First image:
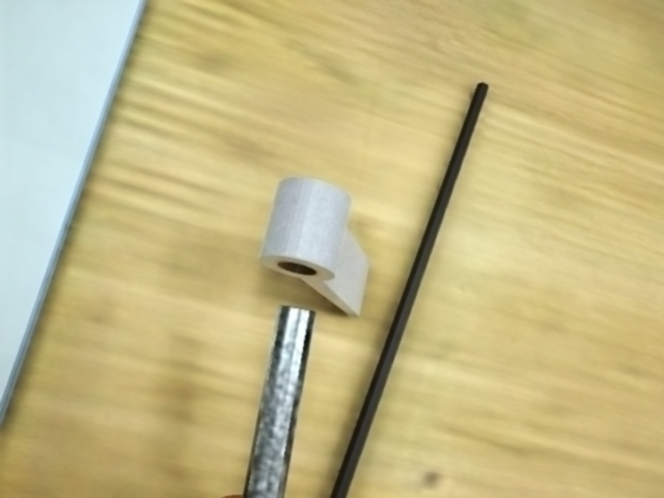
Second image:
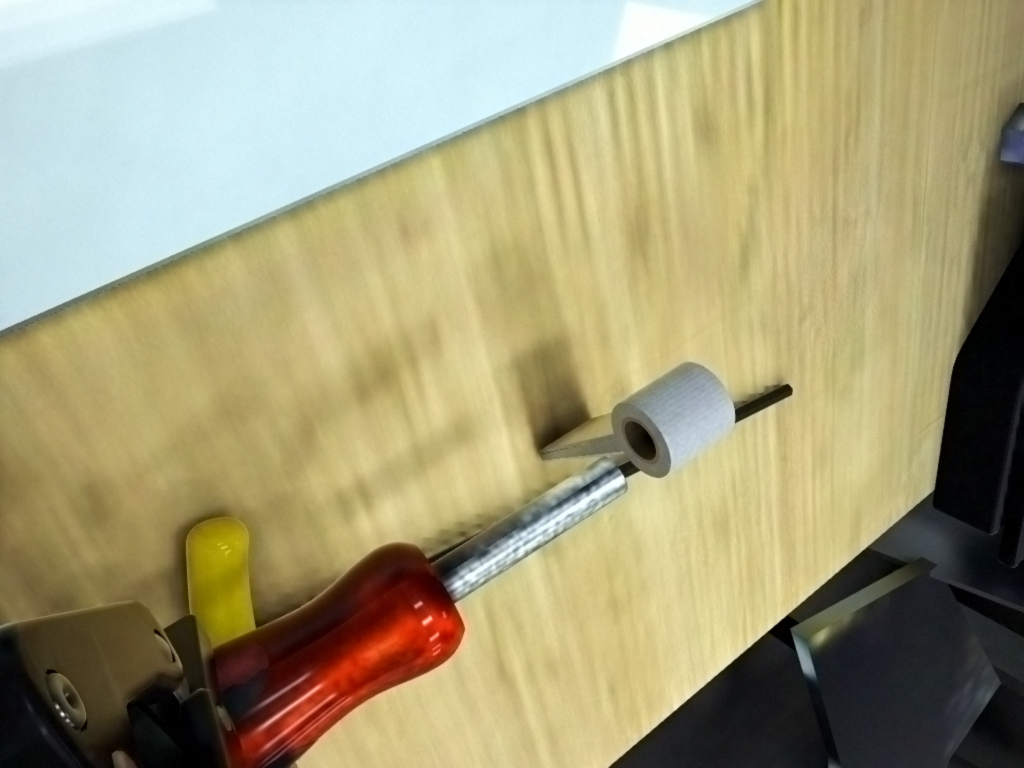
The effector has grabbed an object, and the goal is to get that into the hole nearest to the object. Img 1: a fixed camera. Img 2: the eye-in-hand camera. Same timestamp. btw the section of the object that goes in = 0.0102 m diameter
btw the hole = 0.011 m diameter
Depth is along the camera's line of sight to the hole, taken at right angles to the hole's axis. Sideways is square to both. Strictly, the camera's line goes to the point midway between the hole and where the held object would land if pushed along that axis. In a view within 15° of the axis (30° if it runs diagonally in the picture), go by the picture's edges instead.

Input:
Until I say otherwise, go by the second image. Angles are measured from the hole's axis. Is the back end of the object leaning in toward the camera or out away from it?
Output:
away
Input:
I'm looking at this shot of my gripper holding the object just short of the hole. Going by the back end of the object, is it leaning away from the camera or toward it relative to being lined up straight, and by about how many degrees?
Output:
Away from the camera, 7°
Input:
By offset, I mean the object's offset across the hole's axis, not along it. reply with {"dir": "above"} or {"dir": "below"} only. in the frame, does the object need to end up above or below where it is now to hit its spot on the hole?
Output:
{"dir": "above"}
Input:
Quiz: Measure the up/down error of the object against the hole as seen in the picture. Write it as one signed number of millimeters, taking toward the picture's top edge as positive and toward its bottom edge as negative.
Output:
-3 mm
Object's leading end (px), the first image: (297, 308)
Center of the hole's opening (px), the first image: (297, 268)
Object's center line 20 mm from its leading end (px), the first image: (283, 386)
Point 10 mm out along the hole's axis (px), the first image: (288, 304)
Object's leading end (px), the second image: (614, 473)
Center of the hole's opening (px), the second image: (640, 440)
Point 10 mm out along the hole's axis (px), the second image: (609, 460)
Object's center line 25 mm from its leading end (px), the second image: (529, 528)
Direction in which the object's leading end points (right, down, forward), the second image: [0.83, -0.47, 0.29]
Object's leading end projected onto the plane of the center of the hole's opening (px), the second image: (647, 451)
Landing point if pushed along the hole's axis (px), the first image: (306, 269)
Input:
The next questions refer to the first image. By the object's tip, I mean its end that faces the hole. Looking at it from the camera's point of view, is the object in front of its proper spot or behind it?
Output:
front
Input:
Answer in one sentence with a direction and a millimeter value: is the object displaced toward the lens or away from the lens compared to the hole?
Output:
It is displaced 2 mm toward the lens.
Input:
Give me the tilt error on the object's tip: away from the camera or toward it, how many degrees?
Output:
Toward the camera, 6°
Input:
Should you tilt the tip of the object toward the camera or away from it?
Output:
away
